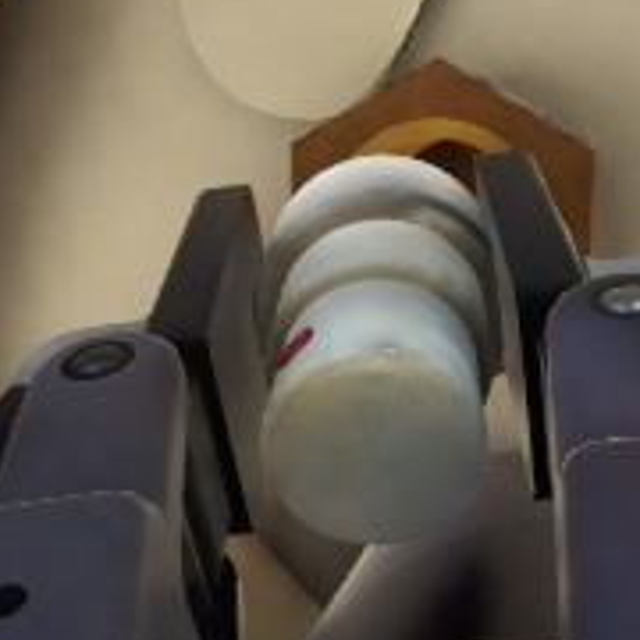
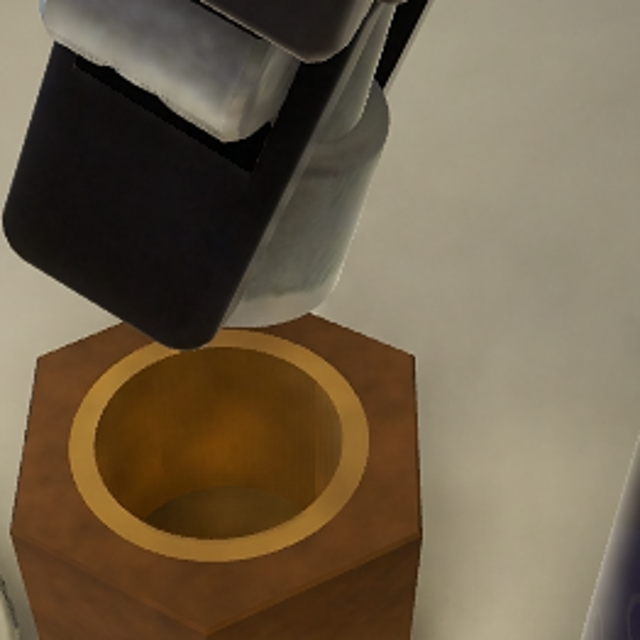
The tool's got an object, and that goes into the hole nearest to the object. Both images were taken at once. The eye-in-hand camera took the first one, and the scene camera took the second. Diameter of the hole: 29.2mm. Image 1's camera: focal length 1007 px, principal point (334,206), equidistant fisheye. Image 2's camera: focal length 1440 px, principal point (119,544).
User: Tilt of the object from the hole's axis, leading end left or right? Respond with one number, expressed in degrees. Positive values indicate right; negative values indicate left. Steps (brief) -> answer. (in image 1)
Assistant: Leading end at (383,267)
30 mm back along its center line: (383,370)
If it were straight, that would be at (304,310)
The difference has a component of 75.1 px right
At about 10.59 px/mm, that's 75.1 / 10.59 = 7.1 mm
Its rear end leans asin(7.1 / 30) = 14° that way, so its leading end points left
So: -14

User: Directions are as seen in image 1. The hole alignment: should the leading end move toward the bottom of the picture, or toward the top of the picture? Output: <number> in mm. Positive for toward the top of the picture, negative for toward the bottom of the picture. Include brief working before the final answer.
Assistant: Leading end at (383,267), hole at (435,235)
Gap along the axis ≈ 31.9 mm
Pushed straight in, it lands at (433,239)
Its miss has a component of 3.1 px toward the bottom of the picture
Scale that way ≈ 6.64 px/mm
Offset = 3.1 / 6.64 = 0.5 mm
So: 0.5

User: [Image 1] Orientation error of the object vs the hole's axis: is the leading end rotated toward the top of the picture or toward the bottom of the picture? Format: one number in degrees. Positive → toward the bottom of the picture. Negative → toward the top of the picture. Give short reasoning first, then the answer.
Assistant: Leading end at (383,267)
30 mm back along its center line: (383,370)
If it were straight, that would be at (304,310)
The difference has a component of 58.1 px toward the bottom of the picture
At about 10.72 px/mm, that's 58.1 / 10.72 = 5.4 mm
Its rear end leans asin(5.4 / 30) = 10° that way, so its leading end points toward the top of the picture
So: -10
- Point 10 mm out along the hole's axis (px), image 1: (422,243)
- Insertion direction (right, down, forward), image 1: [0.28, -0.07, 0.96]
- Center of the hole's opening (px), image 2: (217,438)
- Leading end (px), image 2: (205,236)
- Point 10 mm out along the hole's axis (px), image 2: (213,381)
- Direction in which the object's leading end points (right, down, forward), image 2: [-0.19, 0.64, 0.74]
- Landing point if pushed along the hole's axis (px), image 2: (219,441)
